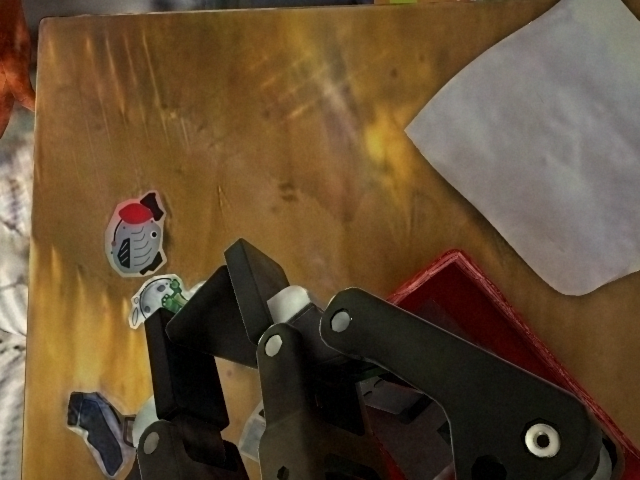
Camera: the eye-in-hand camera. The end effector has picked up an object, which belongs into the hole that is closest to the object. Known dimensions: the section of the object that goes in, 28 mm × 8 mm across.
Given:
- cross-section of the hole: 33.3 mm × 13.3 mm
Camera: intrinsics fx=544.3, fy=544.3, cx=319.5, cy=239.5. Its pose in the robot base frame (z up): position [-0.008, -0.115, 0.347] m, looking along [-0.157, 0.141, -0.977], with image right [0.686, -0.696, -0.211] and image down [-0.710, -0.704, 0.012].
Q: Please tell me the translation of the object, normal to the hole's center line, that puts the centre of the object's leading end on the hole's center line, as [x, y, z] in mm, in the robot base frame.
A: [1.1, -2.3, 1.2]
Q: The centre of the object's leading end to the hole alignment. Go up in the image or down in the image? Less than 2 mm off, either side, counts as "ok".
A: ok
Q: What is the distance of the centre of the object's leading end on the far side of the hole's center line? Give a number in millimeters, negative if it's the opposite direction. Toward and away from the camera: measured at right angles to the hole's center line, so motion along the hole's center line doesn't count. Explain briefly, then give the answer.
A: Leading end at [412, 392], hole at [419, 396]
Gap along the axis ≈ 4.2 mm
Pushed straight in, it lands at [414, 393]
Its miss has a component of 5.2 px away from the camera
Scale that way ≈ 1.86 px/mm
Offset = 5.2 / 1.86 = 2.8 mm
So: 2.8
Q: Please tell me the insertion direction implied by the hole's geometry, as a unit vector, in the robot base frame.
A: [-0.05, -0.48, -0.88]
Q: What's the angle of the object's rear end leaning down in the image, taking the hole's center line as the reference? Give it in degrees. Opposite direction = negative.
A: 0
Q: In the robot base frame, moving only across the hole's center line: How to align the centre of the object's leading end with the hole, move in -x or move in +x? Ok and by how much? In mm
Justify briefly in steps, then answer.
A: Move down in the image ≈ 0.3 mm, along [-0.87, -0.42, 0.28]
Move away from the camera ≈ -2.8 mm, along [-0.50, 0.77, -0.39]
x: 0.3 × -0.87 + -2.8 × -0.5 = 1.1 mm
So: +x, 1.1 mm
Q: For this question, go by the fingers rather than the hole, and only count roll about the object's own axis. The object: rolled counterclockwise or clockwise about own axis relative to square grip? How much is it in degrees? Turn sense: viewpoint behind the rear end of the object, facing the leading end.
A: Counterclockwise, 9°
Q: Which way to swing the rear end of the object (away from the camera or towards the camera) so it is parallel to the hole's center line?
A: Towards
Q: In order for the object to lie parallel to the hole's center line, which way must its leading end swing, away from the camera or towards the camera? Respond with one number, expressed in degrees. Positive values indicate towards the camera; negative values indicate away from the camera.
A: -3
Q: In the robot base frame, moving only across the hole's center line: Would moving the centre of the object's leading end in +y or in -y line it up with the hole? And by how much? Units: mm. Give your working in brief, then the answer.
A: Move down in the image ≈ 0.3 mm, along [-0.87, -0.42, 0.28]
Move away from the camera ≈ -2.8 mm, along [-0.50, 0.77, -0.39]
y: 0.3 × -0.42 + -2.8 × 0.77 = -2.3 mm
So: -y, 2.3 mm
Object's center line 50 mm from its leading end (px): [369, 374]
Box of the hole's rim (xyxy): [392, 368, 447, 424]
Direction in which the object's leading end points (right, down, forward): [0.51, 0.38, 0.77]
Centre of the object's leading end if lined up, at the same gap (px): [416, 395]
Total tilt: 3°
